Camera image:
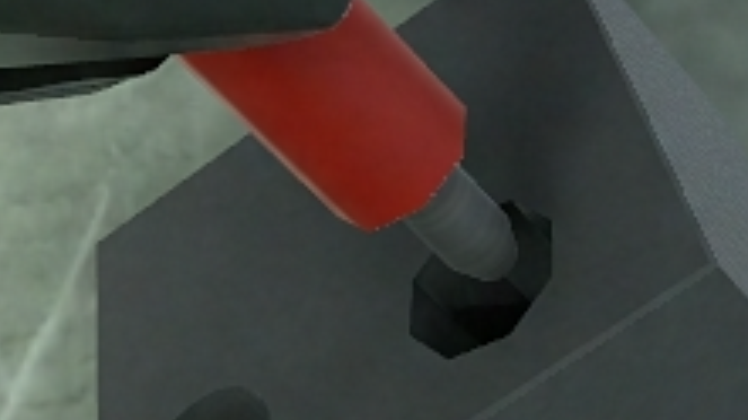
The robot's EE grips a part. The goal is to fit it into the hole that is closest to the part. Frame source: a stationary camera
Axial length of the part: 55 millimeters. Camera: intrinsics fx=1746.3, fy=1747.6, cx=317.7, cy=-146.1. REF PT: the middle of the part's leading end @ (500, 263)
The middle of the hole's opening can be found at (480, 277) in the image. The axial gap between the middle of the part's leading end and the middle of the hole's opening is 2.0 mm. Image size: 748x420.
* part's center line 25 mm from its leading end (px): (305, 65)
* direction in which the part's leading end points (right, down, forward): [0.62, 0.68, 0.40]
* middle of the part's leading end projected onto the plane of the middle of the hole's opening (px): (514, 277)
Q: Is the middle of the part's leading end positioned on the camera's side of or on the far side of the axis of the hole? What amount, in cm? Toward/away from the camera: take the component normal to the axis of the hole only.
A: camera's side, 0.31 cm
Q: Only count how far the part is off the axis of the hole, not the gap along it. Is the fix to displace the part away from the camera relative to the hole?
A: Yes
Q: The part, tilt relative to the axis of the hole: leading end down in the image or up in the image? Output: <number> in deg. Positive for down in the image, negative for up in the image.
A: 0
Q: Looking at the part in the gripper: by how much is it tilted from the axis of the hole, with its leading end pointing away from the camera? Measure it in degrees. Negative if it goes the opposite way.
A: -1
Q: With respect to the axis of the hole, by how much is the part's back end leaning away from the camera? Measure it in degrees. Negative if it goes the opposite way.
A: 1
